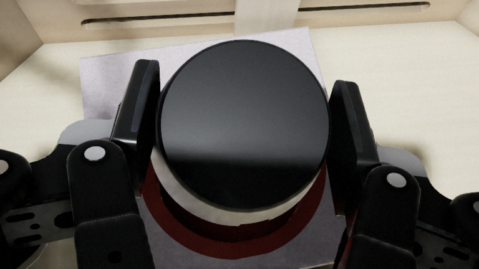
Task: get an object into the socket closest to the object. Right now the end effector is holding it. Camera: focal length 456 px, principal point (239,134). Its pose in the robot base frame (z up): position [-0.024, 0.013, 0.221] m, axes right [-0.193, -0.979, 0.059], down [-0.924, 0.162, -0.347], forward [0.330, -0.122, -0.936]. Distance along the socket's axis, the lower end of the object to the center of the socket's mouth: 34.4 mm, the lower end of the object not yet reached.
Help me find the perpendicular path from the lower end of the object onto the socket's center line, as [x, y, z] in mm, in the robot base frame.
[0.7, -0.1, 0.0]
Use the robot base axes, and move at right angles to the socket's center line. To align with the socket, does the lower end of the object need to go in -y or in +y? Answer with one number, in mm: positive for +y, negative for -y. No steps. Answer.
-0.1
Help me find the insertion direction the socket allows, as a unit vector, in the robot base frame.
[0.00, 0.00, -1.00]
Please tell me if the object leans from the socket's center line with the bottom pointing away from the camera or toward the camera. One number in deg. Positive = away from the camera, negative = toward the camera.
+15
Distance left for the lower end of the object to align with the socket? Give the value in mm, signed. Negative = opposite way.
+0.1
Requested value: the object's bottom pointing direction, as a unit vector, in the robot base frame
[0.25, -0.05, -0.97]
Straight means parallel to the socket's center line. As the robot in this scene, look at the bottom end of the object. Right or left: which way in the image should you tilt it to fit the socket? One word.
right
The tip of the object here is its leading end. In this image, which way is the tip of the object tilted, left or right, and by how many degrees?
Left, 2 degrees
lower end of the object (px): (237,136)
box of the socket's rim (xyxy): [154, 92, 310, 242]
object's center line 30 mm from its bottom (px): (243,127)
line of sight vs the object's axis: 6°
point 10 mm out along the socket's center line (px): (234,155)
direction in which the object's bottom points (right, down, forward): [-0.06, 0.09, 0.99]
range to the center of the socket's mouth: 19.3 cm
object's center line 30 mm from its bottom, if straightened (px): (243,100)
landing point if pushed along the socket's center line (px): (233,164)
